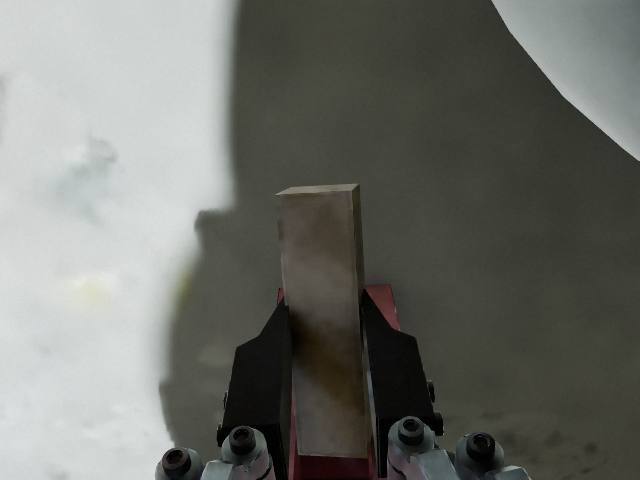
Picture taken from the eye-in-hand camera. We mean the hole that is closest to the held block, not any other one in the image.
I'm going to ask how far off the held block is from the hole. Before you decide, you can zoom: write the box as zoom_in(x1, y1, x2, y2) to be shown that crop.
zoom_in(130, 90, 520, 480)
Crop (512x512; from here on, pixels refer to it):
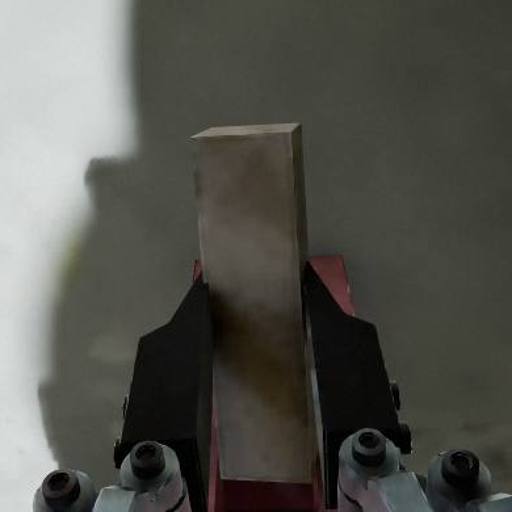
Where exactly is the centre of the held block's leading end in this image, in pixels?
(271, 459)
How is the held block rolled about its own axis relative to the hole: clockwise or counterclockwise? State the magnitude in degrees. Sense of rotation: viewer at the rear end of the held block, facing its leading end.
clockwise, 9°
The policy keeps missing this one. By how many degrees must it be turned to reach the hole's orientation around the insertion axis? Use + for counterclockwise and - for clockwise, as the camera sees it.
9°
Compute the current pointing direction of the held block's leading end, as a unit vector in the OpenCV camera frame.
[0.07, 0.98, 0.20]
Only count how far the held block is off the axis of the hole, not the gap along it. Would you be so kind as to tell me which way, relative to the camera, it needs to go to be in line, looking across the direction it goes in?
Toward the camera
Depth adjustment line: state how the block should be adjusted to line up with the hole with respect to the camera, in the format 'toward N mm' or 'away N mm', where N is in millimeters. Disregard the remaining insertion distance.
toward 0.7 mm
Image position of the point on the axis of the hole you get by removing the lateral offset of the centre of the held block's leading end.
(265, 461)
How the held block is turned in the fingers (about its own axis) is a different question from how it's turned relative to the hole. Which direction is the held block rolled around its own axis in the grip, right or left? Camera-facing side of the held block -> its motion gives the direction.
left
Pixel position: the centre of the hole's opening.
(266, 473)
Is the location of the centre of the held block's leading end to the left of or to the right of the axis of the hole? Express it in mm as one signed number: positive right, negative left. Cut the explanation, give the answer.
+1.6
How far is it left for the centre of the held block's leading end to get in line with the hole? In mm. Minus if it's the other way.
+1.6
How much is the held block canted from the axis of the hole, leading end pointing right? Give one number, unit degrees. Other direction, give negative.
+1
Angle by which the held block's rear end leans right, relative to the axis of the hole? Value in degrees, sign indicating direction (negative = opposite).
-1
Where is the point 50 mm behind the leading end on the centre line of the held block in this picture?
(258, 271)
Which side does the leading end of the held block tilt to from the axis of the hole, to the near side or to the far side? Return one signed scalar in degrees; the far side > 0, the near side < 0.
-17
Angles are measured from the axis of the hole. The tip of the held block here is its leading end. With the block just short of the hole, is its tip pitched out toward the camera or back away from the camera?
Out toward the camera
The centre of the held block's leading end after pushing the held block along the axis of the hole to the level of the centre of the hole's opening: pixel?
(272, 471)
